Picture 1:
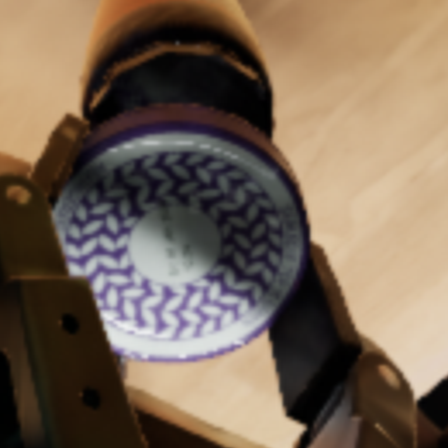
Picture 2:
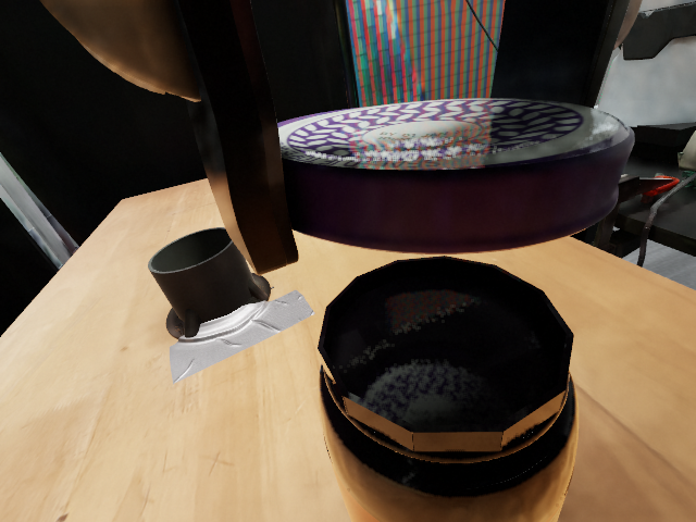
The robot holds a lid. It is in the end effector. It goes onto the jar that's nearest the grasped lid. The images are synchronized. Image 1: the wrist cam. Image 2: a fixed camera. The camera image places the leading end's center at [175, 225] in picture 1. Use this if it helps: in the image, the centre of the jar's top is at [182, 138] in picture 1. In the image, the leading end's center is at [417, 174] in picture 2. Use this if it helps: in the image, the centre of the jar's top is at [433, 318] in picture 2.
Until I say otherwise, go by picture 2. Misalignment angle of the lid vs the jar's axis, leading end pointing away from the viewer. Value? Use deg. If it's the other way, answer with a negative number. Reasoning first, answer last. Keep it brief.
If it were straight, the lid would be seen about 72° from end-on
It's seen about 73° from end-on
Its tail end leans 73 - 72 = 1° away from the viewer, so its leading end points toward the viewer
Final answer: -1

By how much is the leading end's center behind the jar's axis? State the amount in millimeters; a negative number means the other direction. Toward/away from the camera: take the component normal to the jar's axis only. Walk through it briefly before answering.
Picture 2: leading end at [417, 174], jar at [433, 318]
Picture 1: leading end at [175, 225], jar at [182, 138]
Let g be the gap along the axis, d the offset away from picture 2's camera, and s the offset to the right in picture 2
s ≈ -2.2 mm
In picture 2 it looks 30.0 mm out along the axis: 0.73 g + 0.68 d + 0.01 s = 30.0
In picture 1 it looks -4.5 mm across the axis (right is positive): -0.98 d - 0.22 s = -4.5
Solving: g = 36.4 mm, d = 5.1 mm
Final answer: 5.1
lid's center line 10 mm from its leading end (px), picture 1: [175, 250]
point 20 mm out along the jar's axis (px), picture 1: [186, 174]
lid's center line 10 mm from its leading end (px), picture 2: [420, 123]
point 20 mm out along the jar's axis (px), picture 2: [431, 252]
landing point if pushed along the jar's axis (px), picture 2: [423, 305]
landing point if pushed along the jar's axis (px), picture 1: [169, 149]

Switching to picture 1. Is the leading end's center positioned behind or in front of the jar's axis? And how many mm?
3.4 mm behind
